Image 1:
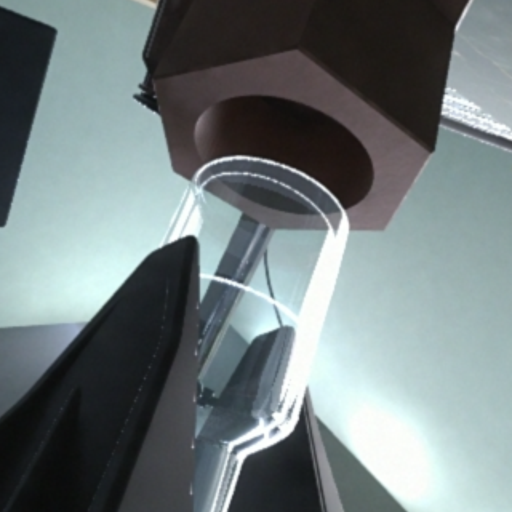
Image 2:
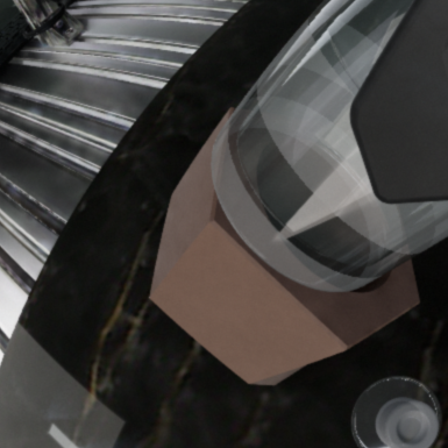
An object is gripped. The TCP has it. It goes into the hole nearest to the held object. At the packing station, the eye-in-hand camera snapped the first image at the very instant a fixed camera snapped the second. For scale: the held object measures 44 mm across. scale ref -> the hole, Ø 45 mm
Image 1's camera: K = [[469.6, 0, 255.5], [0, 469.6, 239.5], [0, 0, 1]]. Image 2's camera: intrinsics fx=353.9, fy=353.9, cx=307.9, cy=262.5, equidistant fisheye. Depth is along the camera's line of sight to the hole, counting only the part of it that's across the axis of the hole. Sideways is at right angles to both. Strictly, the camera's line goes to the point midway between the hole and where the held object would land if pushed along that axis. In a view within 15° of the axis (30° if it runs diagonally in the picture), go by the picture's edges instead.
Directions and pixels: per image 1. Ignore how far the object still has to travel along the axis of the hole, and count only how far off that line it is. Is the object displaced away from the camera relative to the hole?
Yes
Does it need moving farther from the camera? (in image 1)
No.
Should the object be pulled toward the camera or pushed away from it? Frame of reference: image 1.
pulled
